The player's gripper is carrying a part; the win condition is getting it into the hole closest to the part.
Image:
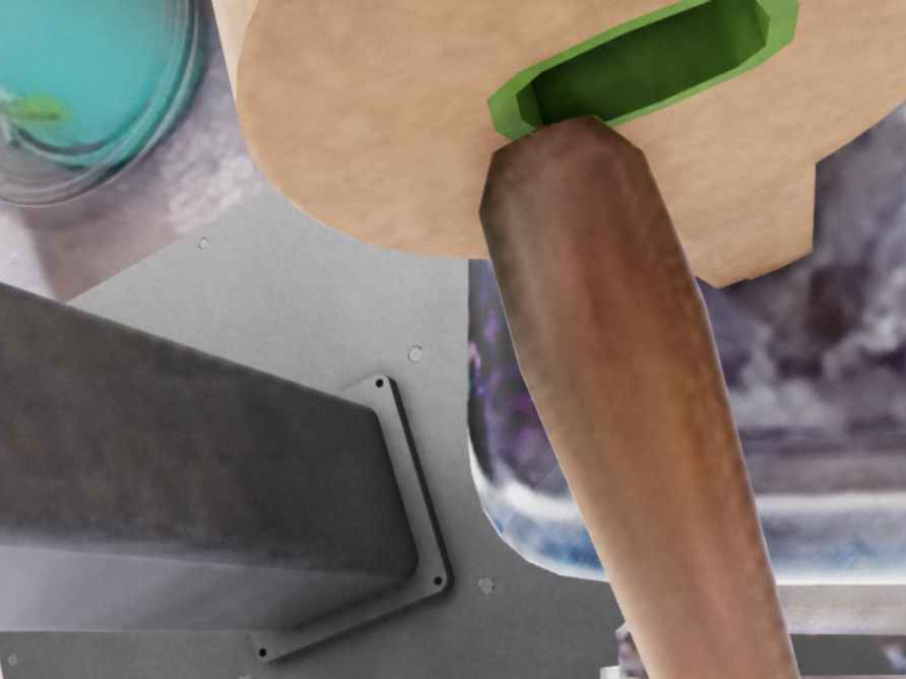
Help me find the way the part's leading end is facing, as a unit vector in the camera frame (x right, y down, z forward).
[-0.32, -0.95, -0.05]
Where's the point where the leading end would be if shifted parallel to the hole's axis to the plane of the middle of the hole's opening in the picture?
(534, 108)
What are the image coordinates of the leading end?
(540, 126)
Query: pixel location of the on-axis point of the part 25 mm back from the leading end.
(621, 367)
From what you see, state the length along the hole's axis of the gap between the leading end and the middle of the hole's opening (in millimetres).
2.1
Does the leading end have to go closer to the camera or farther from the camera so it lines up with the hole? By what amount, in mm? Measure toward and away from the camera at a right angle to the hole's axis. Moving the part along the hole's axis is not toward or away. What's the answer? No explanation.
0.1 mm closer
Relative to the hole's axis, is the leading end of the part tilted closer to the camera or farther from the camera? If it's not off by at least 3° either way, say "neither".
closer
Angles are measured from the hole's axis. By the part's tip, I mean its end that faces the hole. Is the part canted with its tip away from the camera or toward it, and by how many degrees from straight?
Tip toward the camera, 16.2°
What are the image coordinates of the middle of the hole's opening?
(642, 69)
